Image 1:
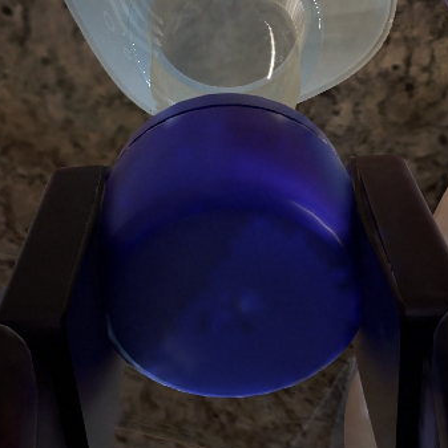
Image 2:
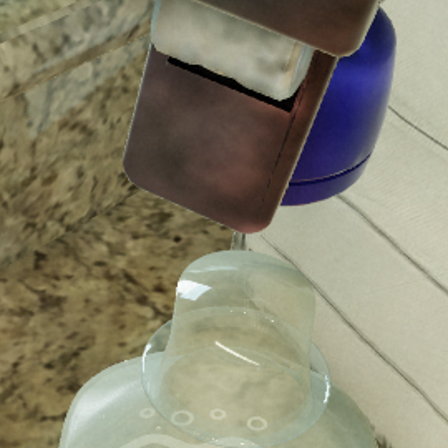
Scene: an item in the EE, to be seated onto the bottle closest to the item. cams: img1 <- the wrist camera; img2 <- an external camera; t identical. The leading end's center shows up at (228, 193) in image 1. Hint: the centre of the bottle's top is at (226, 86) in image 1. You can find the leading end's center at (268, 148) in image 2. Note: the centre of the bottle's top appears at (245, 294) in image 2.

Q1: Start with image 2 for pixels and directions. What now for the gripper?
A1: It's lined up and straight, so slide it straight on.
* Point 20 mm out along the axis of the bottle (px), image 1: (225, 155)
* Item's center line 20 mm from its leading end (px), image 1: (232, 299)
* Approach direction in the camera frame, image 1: [-0.03, -0.60, 0.80]
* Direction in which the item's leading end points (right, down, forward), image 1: [-0.05, -0.60, 0.80]
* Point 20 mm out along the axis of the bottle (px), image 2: (259, 198)
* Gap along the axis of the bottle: 29.7 mm
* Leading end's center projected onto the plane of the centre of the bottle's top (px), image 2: (247, 297)
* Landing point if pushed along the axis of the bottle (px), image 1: (228, 83)
